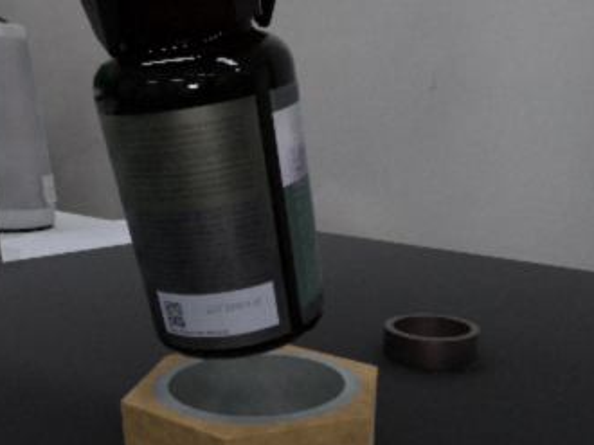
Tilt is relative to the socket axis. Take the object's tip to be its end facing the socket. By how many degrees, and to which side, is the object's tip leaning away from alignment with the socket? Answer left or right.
9 degrees, right
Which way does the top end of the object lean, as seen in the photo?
Left
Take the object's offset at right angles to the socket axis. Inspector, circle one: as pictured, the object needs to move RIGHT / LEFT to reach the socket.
Right
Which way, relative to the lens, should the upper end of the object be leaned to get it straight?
Away from the lens
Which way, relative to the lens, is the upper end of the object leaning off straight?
Toward the lens
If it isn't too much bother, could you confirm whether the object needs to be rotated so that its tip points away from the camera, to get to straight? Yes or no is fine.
No
